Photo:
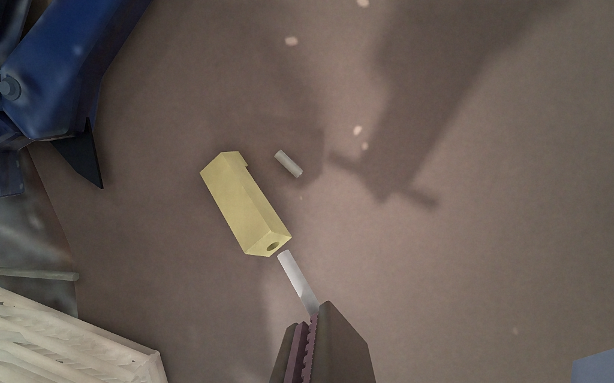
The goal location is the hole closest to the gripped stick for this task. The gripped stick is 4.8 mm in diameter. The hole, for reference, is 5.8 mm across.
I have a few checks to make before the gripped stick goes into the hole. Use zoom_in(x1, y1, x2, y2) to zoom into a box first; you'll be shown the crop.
zoom_in(230, 200, 350, 320)
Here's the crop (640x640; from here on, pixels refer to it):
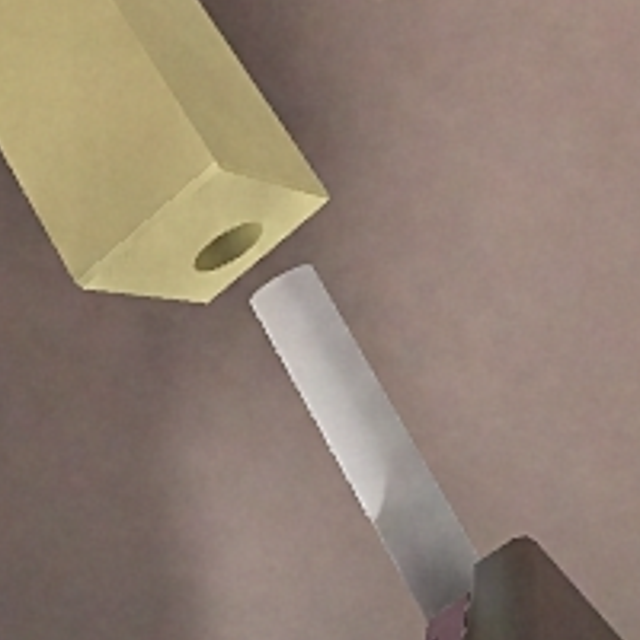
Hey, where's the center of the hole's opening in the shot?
(228, 247)
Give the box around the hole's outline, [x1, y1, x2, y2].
[193, 221, 263, 272]
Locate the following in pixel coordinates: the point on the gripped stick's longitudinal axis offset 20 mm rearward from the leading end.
(433, 554)
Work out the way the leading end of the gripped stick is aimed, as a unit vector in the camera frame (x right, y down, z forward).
[-0.51, -0.78, 0.36]
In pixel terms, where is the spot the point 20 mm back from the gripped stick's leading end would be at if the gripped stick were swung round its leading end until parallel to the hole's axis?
(444, 542)
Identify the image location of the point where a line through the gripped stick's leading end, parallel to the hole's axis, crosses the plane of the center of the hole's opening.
(236, 213)
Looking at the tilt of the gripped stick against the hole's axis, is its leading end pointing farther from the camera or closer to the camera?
Closer
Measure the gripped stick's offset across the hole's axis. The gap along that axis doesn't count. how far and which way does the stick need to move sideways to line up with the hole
1.7 mm left
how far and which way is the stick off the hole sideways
1.7 mm right
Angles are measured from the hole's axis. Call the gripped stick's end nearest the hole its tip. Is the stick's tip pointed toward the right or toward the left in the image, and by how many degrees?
Toward the right, 3°
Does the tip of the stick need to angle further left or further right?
Further left
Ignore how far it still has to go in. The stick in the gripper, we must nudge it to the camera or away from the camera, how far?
Away from the camera, 4.6 mm.
